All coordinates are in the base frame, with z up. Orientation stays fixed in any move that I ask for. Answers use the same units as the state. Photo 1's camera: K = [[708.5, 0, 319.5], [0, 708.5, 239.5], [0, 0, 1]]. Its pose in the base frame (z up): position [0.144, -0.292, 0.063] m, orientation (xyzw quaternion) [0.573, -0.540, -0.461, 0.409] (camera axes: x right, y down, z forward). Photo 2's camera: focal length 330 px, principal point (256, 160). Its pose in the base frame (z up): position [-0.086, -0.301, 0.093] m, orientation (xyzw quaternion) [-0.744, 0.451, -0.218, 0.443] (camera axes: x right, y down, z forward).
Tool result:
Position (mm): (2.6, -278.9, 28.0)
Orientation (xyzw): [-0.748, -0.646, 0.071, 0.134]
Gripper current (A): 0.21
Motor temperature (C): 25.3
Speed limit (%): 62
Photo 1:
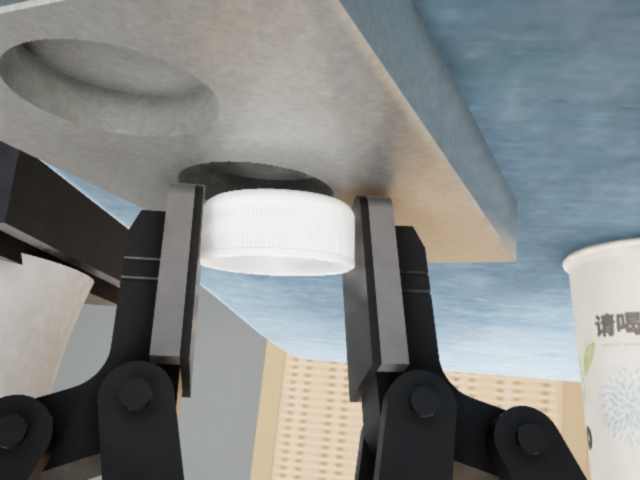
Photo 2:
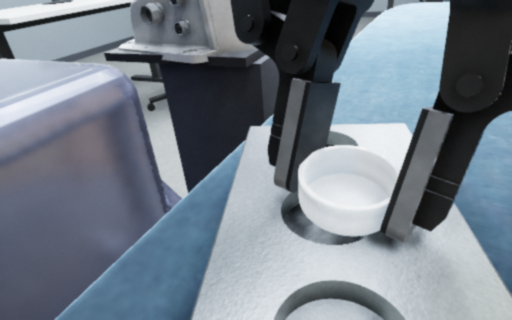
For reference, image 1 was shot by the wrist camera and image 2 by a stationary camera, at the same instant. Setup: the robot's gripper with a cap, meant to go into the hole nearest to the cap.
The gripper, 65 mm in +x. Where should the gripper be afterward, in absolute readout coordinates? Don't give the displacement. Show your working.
Now at (2.6, -278.9, 28.0)
Move by (65.0, 0.0, 0.0)
x: 2.6 + 65.0 = 67.6
y: -278.9 + 0.0 = -278.9
z: 28.0 + 0.0 = 28.0
Answer: (67.6, -278.9, 28.0)
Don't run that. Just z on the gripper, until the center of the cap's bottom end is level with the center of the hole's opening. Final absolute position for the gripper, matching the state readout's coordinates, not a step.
(2.6, -278.9, 24.7)
